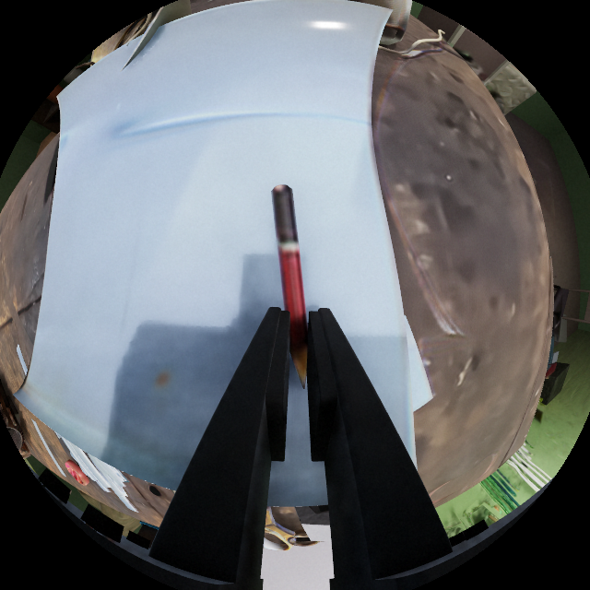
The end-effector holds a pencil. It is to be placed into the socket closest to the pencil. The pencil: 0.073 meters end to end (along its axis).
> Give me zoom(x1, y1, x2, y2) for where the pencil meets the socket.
zoom(110, 240, 430, 560)
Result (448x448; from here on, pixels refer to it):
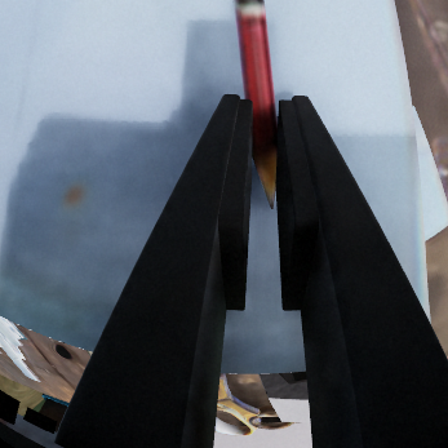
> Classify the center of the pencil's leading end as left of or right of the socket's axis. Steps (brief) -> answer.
Leading end at [272, 208], socket at [297, 370]
Gap along the axis ≈ 78.2 mm
Pushed straight in, it lands at [311, 362]
Its miss has a component of 15.8 px right
Scale that way ≈ 2.58 px/mm
Offset = 15.8 / 2.58 = 6.1 mm
Answer: right
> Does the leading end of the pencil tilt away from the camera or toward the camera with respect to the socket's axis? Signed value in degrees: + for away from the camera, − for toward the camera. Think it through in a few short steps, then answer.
Leading end at [272, 208]
50 mm back along its center line: [250, 15]
If it were straight, that would be at [228, 20]
The difference has a component of 1.4 px toward the camera
At about 0.66 px/mm, that's 1.4 / 0.66 = 2.1 mm
Its back end leans asin(2.1 / 50) = 2° that way, so its leading end points away from the camera
Answer: +2
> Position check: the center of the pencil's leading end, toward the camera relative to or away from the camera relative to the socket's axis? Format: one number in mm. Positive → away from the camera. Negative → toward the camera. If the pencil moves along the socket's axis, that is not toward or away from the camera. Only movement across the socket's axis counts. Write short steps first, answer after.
Leading end at [272, 208], socket at [297, 370]
Gap along the axis ≈ 78.2 mm
Pushed straight in, it lands at [311, 362]
Its miss has a component of 3.9 px away from the camera
Scale that way ≈ 1.89 px/mm
Offset = 3.9 / 1.89 = 2.1 mm
Answer: +2.1
